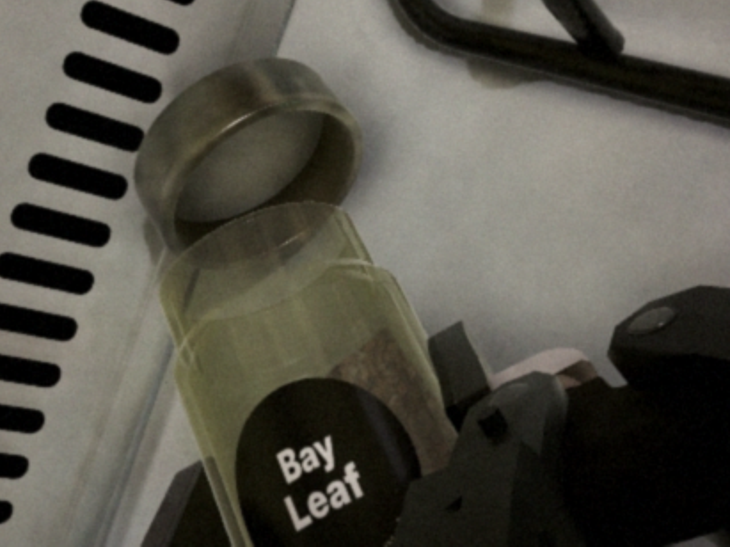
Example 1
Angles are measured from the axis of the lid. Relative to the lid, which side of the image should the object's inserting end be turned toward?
Left

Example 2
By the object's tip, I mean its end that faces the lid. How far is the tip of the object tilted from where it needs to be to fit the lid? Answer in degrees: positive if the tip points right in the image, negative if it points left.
+8°

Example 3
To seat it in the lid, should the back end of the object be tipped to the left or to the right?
right

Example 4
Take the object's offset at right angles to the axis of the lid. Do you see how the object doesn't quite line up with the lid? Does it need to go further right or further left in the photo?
It needs to go further right.

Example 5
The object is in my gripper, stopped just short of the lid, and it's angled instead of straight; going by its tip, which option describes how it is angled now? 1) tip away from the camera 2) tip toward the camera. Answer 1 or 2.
2

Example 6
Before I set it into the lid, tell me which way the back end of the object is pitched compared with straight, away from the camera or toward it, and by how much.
Away from the camera by 4°
